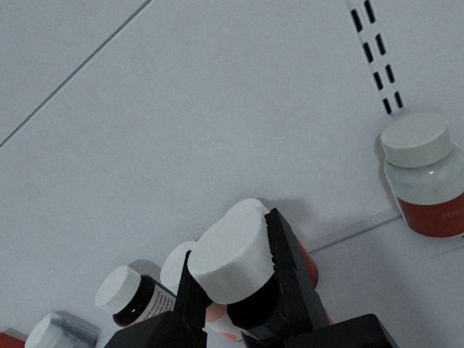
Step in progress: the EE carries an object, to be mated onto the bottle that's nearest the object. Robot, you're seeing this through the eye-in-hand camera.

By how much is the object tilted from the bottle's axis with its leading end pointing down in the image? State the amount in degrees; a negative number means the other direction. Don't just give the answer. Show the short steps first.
Leading end at (243, 263)
10 mm back along its center line: (232, 250)
If it were straight, that would be at (232, 253)
The difference has a component of 2.4 px up in the image
At about 1.96 px/mm, that's 2.4 / 1.96 = 1.2 mm
Its back end leans asin(1.2 / 10) = 7° that way, so its leading end points down in the image
Answer: 7
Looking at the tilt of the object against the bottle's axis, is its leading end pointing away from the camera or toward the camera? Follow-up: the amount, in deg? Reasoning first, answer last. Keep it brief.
If it were straight, the object would be seen about 47° from end-on
It's seen about 58° from end-on
Its back end leans 58 - 47 = 11° away from the camera, so its leading end points toward the camera
Answer: Toward, 11 deg
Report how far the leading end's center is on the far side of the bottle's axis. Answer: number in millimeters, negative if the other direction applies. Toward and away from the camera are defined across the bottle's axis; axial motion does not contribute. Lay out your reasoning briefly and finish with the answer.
Leading end at (243, 263), bottle at (252, 294)
Gap along the axis ≈ 38.4 mm
Pushed straight on, it lands at (277, 297)
Its miss has a component of 21.6 px toward the camera
Scale that way ≈ 1.32 px/mm
Offset = 21.6 / 1.32 = 16.4 mm
Answer: -16.4
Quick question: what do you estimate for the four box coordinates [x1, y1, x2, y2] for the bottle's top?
[226, 265, 280, 329]
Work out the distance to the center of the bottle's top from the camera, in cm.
18.0 cm
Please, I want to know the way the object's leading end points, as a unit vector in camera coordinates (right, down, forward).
[0.56, 0.79, 0.25]
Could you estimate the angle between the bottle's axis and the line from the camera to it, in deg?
42 deg
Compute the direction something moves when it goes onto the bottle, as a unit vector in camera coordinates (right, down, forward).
[0.56, 0.70, 0.45]
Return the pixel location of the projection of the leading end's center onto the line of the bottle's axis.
(217, 263)
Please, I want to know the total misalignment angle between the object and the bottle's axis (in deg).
12 deg
